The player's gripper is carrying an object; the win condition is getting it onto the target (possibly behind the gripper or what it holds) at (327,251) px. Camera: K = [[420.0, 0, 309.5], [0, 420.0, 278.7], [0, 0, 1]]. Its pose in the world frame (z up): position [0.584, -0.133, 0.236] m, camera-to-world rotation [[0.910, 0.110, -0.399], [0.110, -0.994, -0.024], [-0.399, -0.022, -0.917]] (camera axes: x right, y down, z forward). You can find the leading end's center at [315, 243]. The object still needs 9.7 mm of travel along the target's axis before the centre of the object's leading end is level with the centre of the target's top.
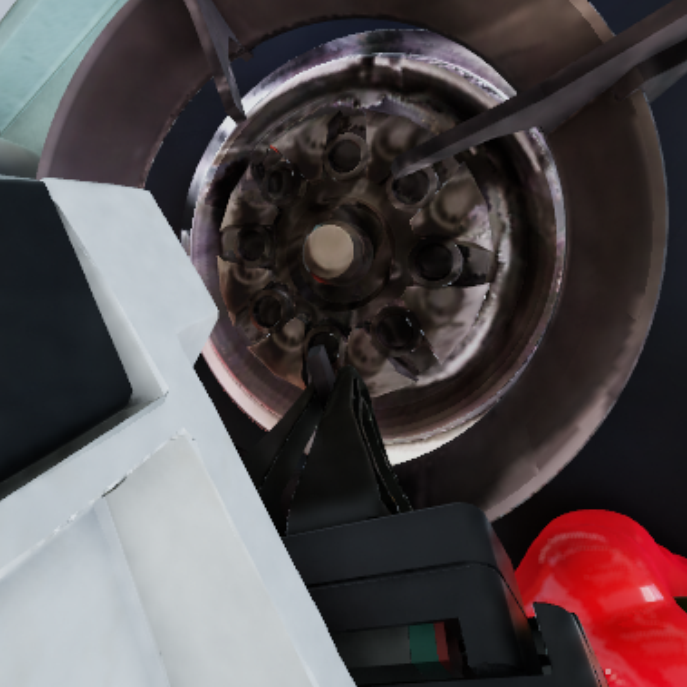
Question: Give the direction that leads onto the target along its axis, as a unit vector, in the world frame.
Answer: [0.00, 0.00, -1.00]

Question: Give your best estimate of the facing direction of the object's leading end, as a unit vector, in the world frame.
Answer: [-0.04, -0.04, -1.00]

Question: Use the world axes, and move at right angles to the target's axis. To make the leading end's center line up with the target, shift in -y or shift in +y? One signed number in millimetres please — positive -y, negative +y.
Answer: 2.8

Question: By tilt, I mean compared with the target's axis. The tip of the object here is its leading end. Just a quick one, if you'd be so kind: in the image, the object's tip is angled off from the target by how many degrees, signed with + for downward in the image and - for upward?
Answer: +3°

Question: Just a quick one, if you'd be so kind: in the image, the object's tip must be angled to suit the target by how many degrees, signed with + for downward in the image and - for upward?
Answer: -3°

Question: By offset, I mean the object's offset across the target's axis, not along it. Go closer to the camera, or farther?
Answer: Closer.

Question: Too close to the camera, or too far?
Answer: Too far.

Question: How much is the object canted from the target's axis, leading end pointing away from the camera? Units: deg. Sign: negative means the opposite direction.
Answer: 2

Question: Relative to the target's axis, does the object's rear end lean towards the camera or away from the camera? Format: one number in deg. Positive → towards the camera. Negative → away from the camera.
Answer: 2

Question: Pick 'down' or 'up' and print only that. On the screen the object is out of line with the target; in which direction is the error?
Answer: up

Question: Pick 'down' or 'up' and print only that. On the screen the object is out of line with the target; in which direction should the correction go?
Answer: down
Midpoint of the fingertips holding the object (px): [340, 382]
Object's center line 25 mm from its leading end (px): [294, 235]
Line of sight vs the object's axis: 22 degrees
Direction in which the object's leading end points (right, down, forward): [0.36, 0.06, 0.93]
